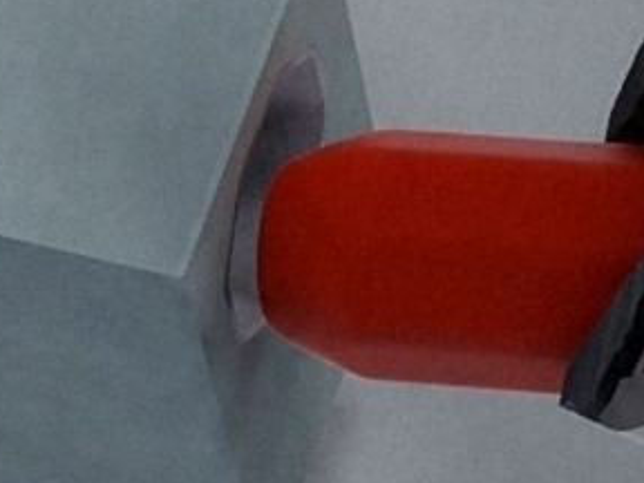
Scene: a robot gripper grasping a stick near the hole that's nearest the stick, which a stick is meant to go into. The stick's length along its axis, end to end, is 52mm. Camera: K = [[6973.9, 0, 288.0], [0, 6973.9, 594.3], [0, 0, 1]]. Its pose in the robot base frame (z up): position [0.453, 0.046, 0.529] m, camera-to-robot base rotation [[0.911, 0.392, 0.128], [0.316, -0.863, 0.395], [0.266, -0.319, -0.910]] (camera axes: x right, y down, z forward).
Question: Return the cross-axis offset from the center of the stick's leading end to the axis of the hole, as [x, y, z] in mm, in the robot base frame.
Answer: [0.1, 4.5, -0.3]

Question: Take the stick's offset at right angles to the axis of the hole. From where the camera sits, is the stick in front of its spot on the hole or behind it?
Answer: in front

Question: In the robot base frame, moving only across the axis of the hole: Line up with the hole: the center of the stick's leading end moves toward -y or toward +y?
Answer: +y

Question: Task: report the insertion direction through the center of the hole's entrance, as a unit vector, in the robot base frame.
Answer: [-0.92, 0.00, -0.39]

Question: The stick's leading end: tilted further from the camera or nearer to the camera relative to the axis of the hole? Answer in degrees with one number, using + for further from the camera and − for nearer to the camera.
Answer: 2.3

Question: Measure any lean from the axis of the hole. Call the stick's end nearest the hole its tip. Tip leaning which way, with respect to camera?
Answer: Away from the camera.

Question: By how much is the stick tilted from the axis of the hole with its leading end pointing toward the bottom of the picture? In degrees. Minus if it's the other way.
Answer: 8.8

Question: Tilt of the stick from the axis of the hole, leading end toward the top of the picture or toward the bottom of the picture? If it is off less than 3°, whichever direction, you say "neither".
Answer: Down

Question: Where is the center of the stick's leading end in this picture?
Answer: (279, 247)

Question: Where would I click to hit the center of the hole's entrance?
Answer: (277, 194)

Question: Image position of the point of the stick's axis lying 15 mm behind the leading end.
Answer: (469, 260)

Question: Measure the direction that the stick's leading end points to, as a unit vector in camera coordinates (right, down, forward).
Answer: [-0.96, -0.08, 0.28]

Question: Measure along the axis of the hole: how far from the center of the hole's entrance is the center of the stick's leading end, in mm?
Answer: 1.7 mm

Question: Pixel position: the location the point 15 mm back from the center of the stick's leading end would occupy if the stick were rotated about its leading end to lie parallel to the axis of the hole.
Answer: (466, 291)

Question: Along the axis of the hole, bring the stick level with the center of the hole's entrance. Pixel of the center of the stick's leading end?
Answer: (258, 242)

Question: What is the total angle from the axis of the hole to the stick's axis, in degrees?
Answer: 9.1
